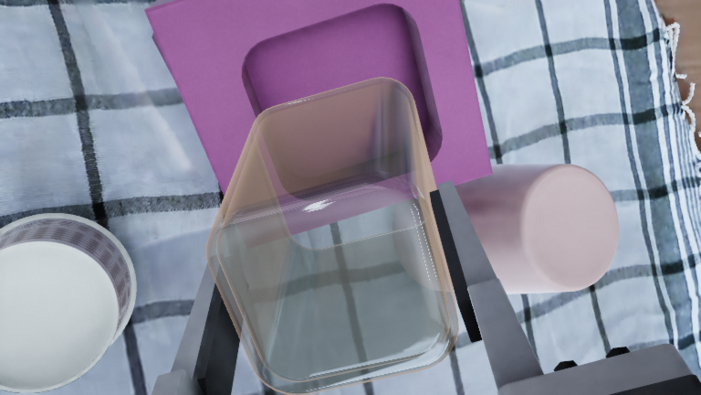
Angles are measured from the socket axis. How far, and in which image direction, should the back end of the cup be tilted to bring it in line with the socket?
6.5° to the right

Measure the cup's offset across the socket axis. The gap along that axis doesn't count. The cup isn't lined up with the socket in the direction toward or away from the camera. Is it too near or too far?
Too far

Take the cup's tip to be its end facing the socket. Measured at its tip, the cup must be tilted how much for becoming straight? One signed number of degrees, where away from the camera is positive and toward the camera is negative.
-4.5°

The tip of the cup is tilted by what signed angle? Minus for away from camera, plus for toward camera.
-4.5°

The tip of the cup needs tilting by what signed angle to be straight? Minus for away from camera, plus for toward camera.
+4.5°

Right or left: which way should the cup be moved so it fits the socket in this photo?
right
